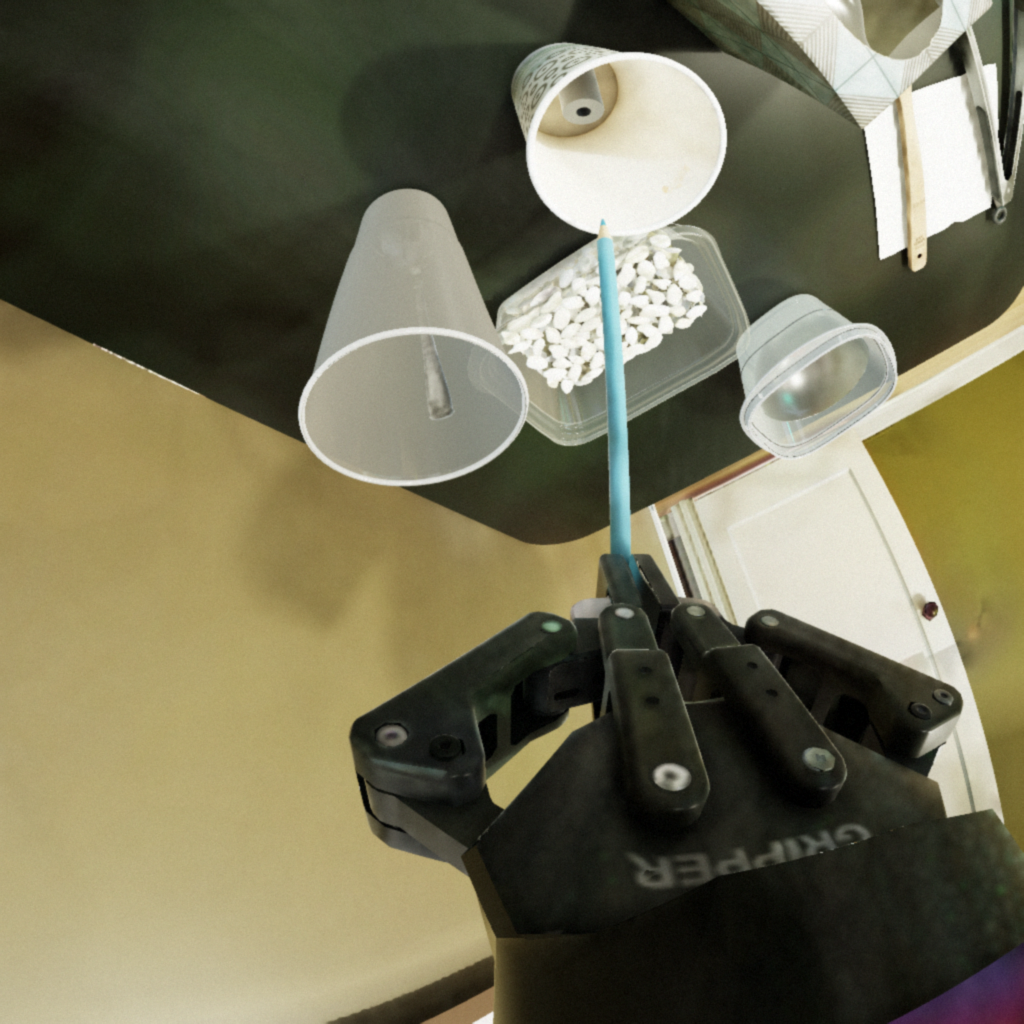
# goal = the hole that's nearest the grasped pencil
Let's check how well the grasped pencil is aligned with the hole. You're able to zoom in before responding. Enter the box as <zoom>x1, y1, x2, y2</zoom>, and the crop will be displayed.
<zoom>500, 40, 760, 300</zoom>
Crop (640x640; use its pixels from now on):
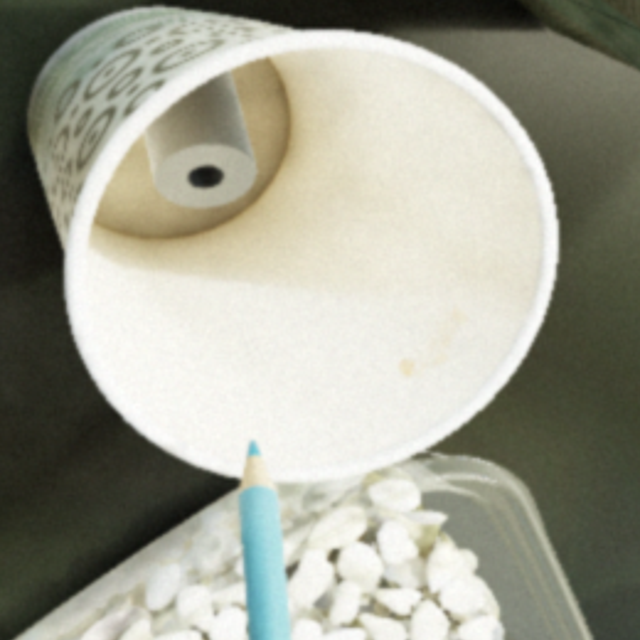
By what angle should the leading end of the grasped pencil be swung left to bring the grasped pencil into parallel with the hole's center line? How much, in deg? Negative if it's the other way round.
3
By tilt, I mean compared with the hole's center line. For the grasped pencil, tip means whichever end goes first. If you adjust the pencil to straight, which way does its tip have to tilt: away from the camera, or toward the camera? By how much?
Toward the camera, 13 degrees
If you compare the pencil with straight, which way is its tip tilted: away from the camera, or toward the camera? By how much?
Away from the camera, 13 degrees
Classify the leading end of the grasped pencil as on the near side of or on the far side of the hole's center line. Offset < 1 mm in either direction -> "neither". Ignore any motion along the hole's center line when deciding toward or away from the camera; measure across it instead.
near side
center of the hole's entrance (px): [205, 177]
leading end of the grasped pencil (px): [252, 440]
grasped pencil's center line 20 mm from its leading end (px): [260, 522]
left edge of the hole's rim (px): [187, 179]
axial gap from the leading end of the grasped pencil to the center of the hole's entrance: 74.7 mm
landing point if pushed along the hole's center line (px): [192, 149]
